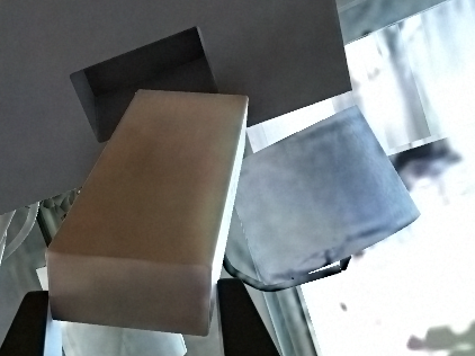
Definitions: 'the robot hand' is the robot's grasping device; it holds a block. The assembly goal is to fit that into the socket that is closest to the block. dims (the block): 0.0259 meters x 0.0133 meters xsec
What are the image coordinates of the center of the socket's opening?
(146, 87)

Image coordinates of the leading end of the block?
(191, 119)

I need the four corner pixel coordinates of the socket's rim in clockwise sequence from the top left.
(68, 74), (198, 24), (221, 99), (98, 143)

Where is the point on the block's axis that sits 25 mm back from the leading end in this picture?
(175, 162)

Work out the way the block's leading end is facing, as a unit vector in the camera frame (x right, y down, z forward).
[0.19, -0.55, 0.82]

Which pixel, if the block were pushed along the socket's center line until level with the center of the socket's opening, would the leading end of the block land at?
(189, 110)

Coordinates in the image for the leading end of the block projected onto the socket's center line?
(148, 95)

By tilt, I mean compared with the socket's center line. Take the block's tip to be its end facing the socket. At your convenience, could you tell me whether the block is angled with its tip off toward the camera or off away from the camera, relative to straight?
Away

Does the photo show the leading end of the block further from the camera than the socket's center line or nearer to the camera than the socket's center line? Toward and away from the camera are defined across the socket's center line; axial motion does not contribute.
Further

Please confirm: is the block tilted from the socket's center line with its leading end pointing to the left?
No

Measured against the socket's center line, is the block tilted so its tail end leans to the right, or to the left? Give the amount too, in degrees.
14° left

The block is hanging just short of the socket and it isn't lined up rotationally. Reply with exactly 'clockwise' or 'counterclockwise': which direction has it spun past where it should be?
clockwise

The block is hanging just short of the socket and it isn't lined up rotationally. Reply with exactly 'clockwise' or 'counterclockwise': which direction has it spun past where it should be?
clockwise
